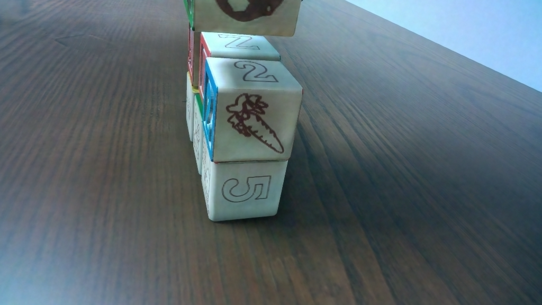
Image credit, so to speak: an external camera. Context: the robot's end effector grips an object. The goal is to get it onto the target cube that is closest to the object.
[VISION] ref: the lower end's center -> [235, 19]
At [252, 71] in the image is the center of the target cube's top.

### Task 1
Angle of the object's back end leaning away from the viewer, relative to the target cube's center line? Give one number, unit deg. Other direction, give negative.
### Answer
-5

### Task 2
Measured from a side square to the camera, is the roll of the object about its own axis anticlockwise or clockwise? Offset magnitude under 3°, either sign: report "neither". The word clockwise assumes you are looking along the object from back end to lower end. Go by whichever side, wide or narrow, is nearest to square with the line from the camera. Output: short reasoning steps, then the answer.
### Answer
Across its lower end, its midline runs from [187, 15] to [279, 22]
Square to the camera, that would run from [187, 12] to [281, 26]
So it's rolled about 13° anticlockwise
Answer: Anticlockwise

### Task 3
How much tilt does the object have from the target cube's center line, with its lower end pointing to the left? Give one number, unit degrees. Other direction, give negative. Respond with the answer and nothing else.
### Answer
0

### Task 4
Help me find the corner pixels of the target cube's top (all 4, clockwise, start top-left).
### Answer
[205, 55], [280, 59], [305, 89], [215, 86]

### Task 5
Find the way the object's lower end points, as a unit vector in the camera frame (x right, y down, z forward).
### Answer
[-0.16, 0.78, 0.61]

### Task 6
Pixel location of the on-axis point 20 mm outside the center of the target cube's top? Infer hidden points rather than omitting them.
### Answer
[259, 12]

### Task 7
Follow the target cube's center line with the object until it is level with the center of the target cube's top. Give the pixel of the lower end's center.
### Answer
[230, 70]
